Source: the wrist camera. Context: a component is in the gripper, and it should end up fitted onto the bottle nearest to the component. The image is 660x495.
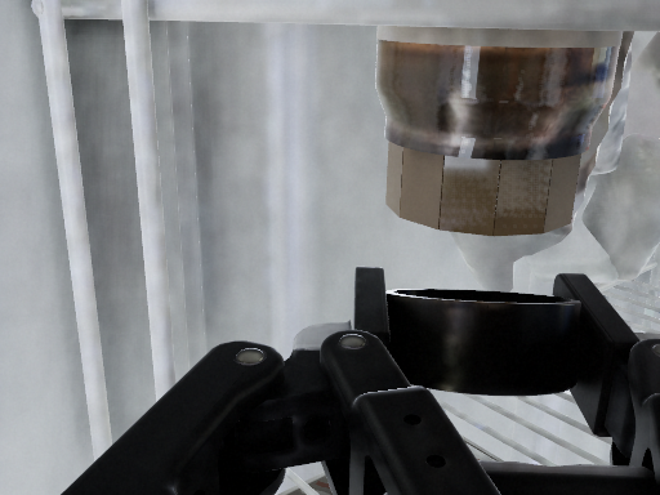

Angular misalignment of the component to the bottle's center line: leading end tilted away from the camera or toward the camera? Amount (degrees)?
away, 19 degrees

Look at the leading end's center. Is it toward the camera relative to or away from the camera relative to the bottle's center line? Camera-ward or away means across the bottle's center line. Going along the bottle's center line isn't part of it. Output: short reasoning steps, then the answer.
Leading end at [479, 295], bottle at [477, 207]
Gap along the axis ≈ 22.5 mm
Pushed straight on, it lands at [489, 201]
Its miss has a component of 7.6 px away from the camera
Scale that way ≈ 1.2 px/mm
Offset = 7.6 / 1.2 = 6.3 mm
=> away

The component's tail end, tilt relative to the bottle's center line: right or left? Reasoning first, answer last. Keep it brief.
Leading end at [479, 295]
10 mm back along its center line: [478, 338]
If it were straight, that would be at [475, 334]
The difference has a component of 2.6 px right
At about 4.39 px/mm, that's 2.6 / 4.39 = 0.6 mm
Its tail end leans asin(0.6 / 10) = 3° that way, so its leading end points left
=> right

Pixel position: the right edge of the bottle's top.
[573, 215]

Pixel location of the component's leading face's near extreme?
[477, 301]

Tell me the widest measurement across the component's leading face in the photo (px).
196 px

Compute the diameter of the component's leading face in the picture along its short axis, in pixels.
12 px

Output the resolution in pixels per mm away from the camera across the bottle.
1.2

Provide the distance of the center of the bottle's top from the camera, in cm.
14.5 cm
